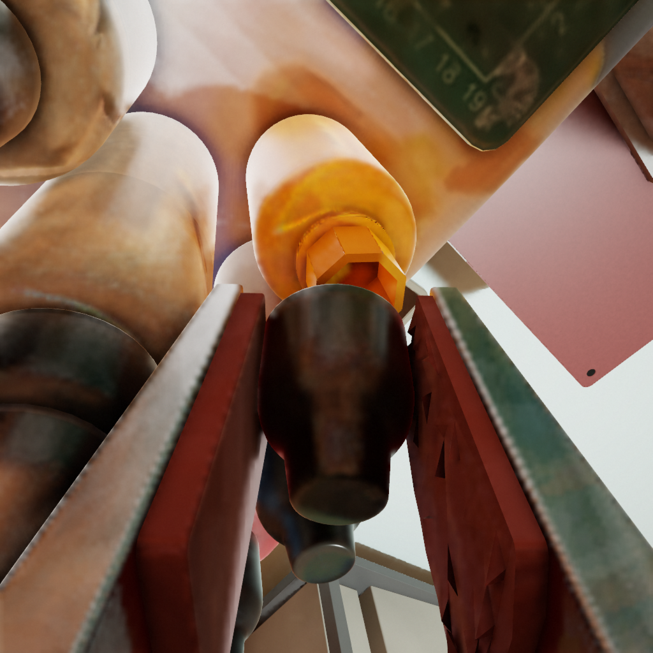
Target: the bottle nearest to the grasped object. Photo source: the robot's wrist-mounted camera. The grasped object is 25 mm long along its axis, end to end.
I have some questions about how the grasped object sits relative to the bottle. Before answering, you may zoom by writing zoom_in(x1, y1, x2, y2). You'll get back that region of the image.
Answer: zoom_in(120, 180, 490, 550)
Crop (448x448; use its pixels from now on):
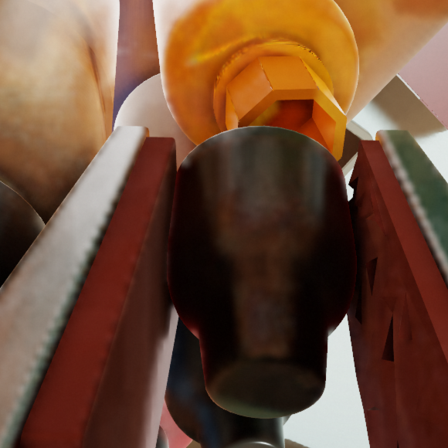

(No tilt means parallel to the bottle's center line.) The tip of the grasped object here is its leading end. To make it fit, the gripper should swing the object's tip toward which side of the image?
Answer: Left

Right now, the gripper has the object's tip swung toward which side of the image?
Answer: Right

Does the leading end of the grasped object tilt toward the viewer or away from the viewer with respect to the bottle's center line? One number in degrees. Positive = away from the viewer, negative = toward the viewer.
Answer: -7

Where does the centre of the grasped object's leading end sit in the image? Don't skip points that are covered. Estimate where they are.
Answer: x=259, y=191

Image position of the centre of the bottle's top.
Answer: x=291, y=140

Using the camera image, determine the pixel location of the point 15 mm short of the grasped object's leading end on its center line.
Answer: x=260, y=298

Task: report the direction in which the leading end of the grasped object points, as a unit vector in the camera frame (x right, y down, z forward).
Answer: [0.00, -0.67, 0.75]

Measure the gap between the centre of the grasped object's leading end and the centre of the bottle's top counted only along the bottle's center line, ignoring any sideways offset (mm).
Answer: 11.2

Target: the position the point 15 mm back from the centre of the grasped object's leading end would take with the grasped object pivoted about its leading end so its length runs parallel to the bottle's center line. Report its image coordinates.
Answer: x=287, y=277

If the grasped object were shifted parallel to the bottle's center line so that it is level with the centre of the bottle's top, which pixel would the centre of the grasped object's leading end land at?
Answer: x=244, y=144
